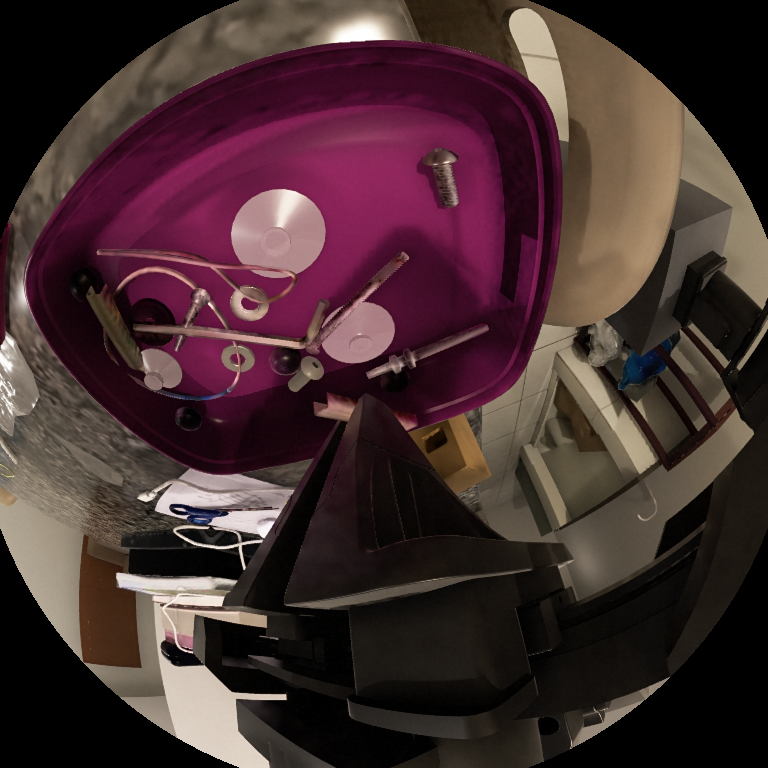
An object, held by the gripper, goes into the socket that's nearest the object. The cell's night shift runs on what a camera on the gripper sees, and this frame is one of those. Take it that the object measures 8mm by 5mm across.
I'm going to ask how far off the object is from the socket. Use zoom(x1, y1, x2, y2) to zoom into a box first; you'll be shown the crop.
zoom(380, 380, 480, 480)
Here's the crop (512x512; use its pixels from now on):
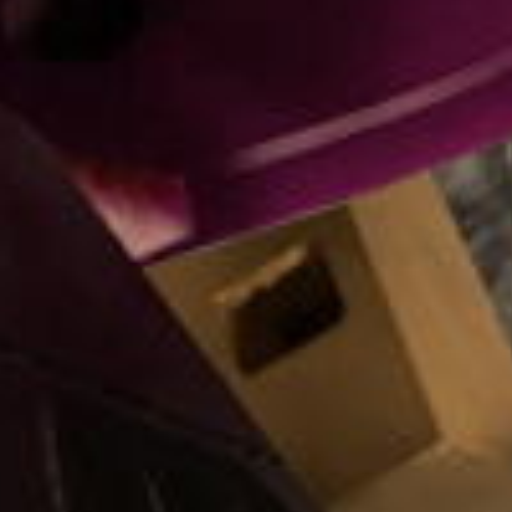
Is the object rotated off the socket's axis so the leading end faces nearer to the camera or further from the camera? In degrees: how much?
further, 4 degrees
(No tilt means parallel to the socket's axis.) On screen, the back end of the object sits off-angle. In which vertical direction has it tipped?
Down
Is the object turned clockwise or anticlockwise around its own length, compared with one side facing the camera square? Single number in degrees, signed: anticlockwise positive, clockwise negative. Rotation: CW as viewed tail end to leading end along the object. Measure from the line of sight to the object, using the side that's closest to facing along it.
30
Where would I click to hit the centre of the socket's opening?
[279, 307]
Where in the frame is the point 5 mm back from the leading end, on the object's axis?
[115, 215]
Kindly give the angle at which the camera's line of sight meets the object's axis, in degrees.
39 degrees
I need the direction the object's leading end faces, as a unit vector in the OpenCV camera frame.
[0.68, 0.23, 0.70]
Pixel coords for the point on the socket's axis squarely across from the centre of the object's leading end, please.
[143, 243]
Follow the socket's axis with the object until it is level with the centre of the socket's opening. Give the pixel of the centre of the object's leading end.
[287, 290]
